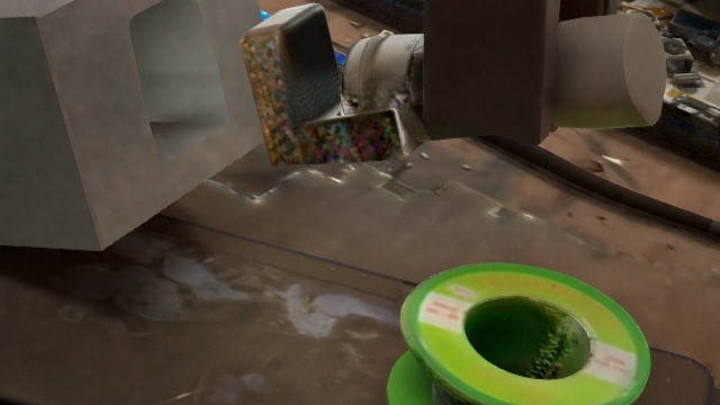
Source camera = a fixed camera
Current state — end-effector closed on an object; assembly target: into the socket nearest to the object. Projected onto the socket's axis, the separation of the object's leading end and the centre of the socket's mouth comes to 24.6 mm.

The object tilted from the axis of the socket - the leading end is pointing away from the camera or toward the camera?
toward
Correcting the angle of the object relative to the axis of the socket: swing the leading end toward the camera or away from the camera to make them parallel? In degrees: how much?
away, 3.7 degrees
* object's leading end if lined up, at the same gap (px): (278, 72)
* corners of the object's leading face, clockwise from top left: (230, 36), (279, 8), (312, 133), (265, 166)
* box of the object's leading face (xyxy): [230, 8, 312, 166]
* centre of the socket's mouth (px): (179, 73)
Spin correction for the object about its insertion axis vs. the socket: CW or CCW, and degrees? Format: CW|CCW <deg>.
CCW 1.9
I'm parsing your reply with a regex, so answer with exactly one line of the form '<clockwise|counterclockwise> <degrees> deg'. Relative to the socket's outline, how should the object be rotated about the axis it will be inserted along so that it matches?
counterclockwise 1.9 deg
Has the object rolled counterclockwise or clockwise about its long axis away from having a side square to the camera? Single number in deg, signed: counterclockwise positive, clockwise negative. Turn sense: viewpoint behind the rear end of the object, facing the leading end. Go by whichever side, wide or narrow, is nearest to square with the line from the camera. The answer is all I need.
+15.9
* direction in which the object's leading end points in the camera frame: [-0.85, 0.05, 0.52]
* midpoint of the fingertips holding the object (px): (519, 83)
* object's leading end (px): (272, 86)
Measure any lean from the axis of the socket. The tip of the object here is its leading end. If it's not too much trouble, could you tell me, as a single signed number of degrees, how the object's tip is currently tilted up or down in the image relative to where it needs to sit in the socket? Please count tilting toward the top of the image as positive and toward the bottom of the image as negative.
-4.4°
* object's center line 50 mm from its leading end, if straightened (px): (501, 84)
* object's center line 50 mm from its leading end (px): (510, 63)
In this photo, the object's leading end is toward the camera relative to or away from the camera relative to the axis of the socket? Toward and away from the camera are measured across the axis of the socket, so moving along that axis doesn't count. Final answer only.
toward
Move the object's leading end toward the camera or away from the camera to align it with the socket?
away
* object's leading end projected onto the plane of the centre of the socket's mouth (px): (172, 87)
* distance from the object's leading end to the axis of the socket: 3 mm
